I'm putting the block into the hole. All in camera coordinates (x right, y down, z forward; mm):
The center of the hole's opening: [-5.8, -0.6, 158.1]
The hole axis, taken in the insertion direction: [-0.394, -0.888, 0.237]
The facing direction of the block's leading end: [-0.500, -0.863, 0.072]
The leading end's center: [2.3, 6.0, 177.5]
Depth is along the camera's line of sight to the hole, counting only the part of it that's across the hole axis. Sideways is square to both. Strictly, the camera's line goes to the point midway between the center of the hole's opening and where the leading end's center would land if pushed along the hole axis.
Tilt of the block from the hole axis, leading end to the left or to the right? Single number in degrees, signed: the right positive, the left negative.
-6
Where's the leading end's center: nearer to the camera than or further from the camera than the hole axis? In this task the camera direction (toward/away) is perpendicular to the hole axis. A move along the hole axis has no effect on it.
further
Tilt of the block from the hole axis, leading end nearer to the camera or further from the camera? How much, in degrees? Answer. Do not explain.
9° nearer
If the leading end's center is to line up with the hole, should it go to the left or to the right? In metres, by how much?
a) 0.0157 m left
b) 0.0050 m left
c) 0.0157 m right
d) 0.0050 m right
b
